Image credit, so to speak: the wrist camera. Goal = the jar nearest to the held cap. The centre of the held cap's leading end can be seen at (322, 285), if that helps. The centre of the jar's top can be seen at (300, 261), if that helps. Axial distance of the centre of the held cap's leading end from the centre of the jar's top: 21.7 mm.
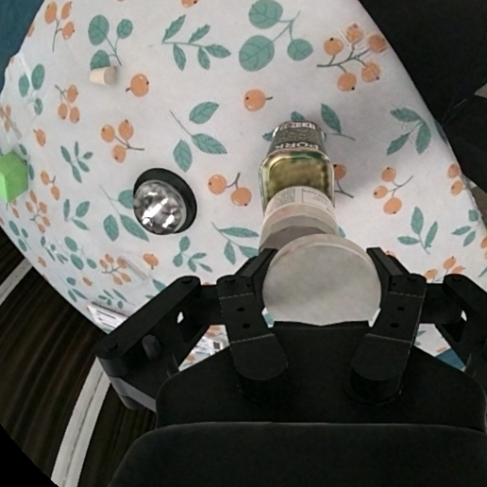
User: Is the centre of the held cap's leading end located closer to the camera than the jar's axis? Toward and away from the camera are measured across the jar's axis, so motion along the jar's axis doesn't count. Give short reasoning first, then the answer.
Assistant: Leading end at (322, 285), jar at (300, 261)
Gap along the axis ≈ 21.7 mm
Pushed straight on, it lands at (319, 257)
Its miss has a component of 3.0 px closer to the camera
Scale that way ≈ 1.35 px/mm
Offset = 3.0 / 1.35 = 2.2 mm
Answer: yes
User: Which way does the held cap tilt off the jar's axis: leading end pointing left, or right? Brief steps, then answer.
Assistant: Leading end at (322, 285)
10 mm back along its center line: (321, 296)
If it were straight, that would be at (323, 300)
The difference has a component of 1.6 px left
At about 2.16 px/mm, that's 1.6 / 2.16 = 0.7 mm
Its back end leans asin(0.7 / 10) = 4° that way, so its leading end points right
Answer: right
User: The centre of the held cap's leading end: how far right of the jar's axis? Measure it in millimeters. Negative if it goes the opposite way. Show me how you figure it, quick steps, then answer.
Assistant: Leading end at (322, 285), jar at (300, 261)
Gap along the axis ≈ 21.7 mm
Pushed straight on, it lands at (319, 257)
Its miss has a component of 19.0 px right
Scale that way ≈ 1.8 px/mm
Offset = 19.0 / 1.8 = 10.6 mm
Answer: 10.6
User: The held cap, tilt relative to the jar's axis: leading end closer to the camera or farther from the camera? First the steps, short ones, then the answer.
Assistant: If it were straight, the held cap would be seen about 46° from end-on
It's seen about 31° from end-on
Its back end leans 46 - 31 = 15° closer to the camera, so its leading end points farther from the camera
Answer: farther
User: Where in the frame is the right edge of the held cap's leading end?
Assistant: (377, 282)
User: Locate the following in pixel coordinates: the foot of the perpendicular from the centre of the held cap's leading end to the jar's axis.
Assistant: (300, 289)
